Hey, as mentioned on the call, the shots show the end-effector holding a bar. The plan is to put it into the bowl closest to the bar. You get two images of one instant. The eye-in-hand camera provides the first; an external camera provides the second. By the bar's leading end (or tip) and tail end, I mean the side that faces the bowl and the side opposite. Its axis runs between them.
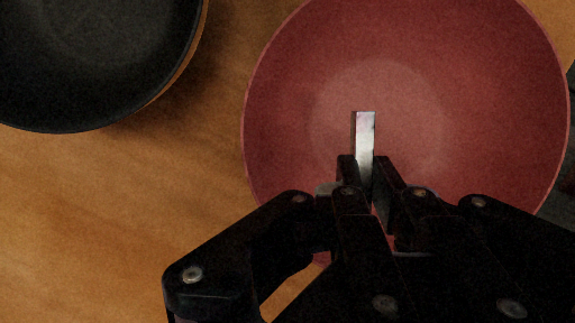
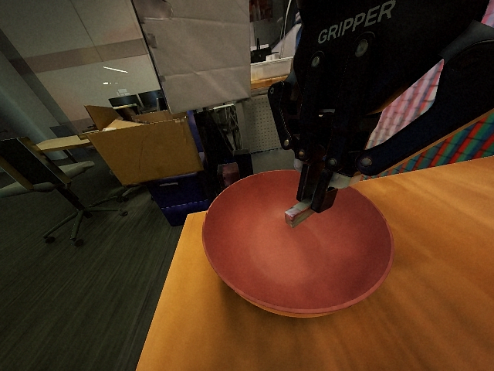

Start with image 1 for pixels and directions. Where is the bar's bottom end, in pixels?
(358, 167)
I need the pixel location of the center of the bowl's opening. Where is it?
(401, 138)
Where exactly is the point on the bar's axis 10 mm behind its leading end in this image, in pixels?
(362, 170)
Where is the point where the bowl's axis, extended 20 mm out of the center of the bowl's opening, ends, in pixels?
(413, 144)
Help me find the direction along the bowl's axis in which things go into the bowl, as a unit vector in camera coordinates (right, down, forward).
[0.04, -0.20, 0.98]
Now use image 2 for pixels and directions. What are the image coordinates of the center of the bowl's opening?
(283, 208)
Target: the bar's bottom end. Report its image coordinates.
(311, 209)
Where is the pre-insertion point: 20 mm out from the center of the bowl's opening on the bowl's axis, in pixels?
(282, 193)
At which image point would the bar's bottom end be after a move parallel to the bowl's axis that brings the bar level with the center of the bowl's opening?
(311, 214)
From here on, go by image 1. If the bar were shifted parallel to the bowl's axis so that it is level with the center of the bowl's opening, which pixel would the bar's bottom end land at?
(356, 164)
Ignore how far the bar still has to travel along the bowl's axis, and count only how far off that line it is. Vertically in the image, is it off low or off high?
Low
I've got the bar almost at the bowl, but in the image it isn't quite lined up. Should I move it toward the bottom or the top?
top
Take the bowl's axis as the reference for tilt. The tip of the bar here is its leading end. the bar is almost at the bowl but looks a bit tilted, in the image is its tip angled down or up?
its tip is angled down.
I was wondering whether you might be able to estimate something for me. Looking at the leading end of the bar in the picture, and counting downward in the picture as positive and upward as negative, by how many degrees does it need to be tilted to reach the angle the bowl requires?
-3°
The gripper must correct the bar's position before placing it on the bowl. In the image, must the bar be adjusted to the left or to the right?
To the right
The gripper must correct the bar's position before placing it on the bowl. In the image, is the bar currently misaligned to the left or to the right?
To the left
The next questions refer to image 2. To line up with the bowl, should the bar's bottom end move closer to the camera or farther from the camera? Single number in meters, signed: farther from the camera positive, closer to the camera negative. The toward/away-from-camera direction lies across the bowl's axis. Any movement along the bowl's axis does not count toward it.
0.0047
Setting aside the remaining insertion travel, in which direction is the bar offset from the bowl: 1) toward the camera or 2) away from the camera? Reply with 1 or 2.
1
